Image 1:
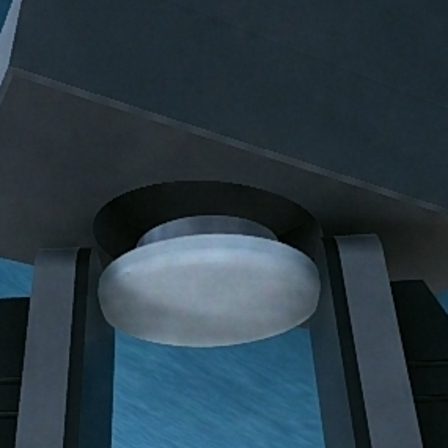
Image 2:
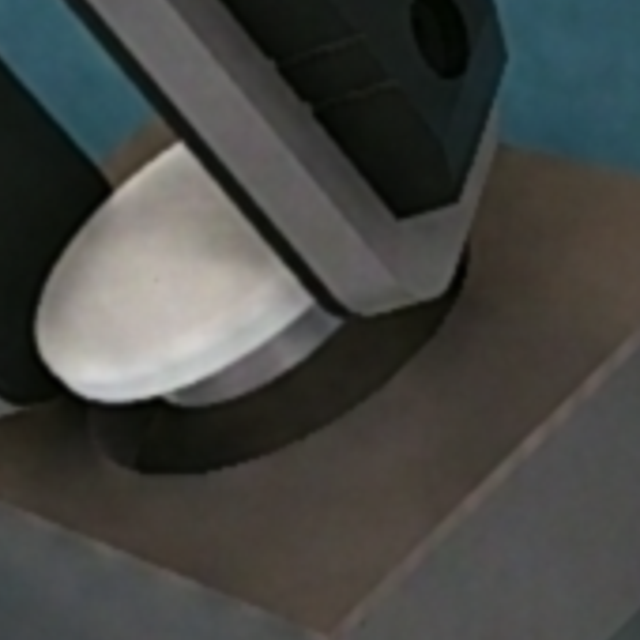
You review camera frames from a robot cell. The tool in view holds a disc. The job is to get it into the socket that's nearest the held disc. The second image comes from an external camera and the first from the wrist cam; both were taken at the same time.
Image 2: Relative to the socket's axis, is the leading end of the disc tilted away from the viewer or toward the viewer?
Toward
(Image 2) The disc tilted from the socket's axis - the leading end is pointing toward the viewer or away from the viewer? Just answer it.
Toward
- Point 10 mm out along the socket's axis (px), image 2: (211, 222)
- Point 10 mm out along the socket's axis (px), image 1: (203, 308)
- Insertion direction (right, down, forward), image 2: [0.45, 0.73, 0.52]
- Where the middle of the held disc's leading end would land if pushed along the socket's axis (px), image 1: (207, 239)
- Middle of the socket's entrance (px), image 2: (276, 328)
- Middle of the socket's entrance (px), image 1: (206, 239)
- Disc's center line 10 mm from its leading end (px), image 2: (188, 209)
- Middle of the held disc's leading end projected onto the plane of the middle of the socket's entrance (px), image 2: (275, 327)
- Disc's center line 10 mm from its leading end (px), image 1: (210, 320)
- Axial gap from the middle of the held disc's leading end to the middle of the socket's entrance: 1.7 mm
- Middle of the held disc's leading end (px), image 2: (264, 310)
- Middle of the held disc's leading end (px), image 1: (207, 251)
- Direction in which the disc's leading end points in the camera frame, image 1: [-0.03, -0.90, 0.44]
